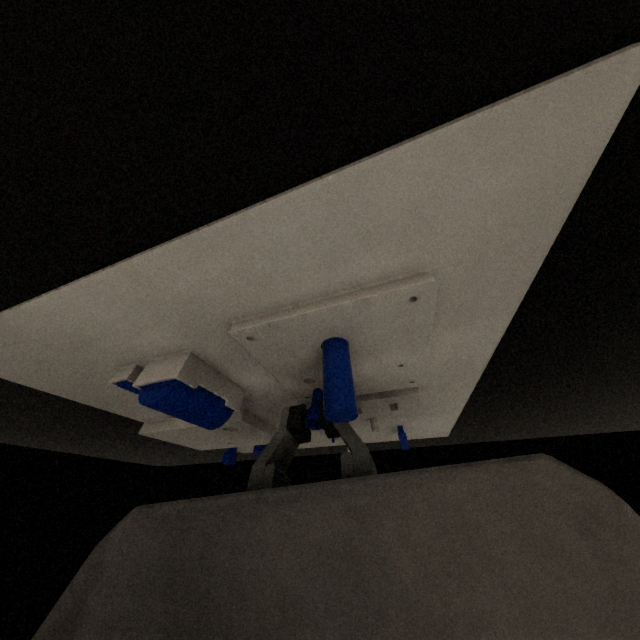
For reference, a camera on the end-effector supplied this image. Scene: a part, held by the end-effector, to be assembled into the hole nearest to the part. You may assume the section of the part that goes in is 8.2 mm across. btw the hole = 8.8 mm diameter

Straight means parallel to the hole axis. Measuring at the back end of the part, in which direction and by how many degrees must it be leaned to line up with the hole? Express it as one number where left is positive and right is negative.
-5.4°
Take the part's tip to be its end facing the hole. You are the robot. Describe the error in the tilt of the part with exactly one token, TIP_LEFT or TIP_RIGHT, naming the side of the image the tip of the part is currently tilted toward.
TIP_RIGHT
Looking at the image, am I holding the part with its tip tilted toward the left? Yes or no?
No
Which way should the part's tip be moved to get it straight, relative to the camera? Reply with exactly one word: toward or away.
toward
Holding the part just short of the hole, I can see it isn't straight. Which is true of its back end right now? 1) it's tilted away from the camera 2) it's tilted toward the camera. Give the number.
2
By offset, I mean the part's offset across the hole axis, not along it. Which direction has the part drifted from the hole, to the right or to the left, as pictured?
It has drifted to the right.
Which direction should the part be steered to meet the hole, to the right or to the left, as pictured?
It should be steered to the left.
